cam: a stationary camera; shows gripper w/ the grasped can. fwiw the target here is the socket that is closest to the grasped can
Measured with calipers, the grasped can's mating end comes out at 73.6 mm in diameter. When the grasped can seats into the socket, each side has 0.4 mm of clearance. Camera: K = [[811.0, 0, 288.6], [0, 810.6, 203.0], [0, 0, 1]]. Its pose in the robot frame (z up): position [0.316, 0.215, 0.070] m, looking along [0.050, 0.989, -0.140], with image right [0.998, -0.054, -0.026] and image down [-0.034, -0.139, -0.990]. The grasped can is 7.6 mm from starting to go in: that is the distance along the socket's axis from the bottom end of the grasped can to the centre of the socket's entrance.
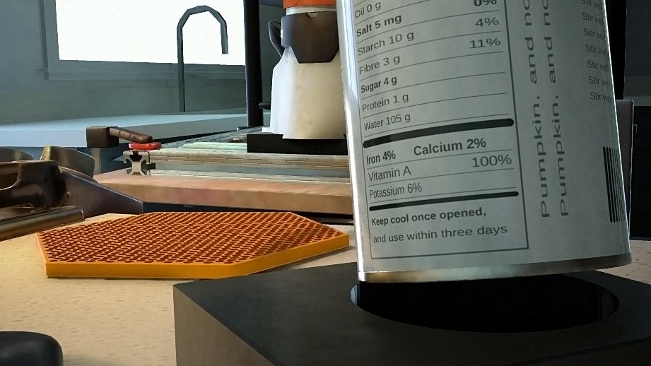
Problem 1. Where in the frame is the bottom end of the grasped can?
(489, 272)
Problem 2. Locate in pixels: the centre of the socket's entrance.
(479, 294)
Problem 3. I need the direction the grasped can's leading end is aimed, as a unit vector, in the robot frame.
[0.04, -0.20, -0.98]
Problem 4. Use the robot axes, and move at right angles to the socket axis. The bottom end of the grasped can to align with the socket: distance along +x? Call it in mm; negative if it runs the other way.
-1.2
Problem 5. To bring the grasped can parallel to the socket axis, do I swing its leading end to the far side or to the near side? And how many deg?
far side, 10.4°
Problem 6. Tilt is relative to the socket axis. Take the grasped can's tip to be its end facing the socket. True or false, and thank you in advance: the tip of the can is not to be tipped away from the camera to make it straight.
False
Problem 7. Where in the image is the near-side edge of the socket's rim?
(478, 332)
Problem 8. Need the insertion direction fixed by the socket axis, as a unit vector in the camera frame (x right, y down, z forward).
[0.03, 0.99, 0.14]
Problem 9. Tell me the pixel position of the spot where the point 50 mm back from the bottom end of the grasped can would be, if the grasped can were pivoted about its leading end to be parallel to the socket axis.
(491, 91)
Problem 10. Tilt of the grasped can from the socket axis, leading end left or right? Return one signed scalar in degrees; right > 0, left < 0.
5.4
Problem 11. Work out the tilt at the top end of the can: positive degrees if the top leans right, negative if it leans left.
-5.4°
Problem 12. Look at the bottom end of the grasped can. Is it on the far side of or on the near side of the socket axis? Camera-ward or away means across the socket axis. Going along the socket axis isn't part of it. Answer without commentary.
near side
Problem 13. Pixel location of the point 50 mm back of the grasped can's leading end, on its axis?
(474, 95)
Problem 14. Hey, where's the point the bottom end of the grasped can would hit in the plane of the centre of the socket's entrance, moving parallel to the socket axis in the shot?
(489, 298)
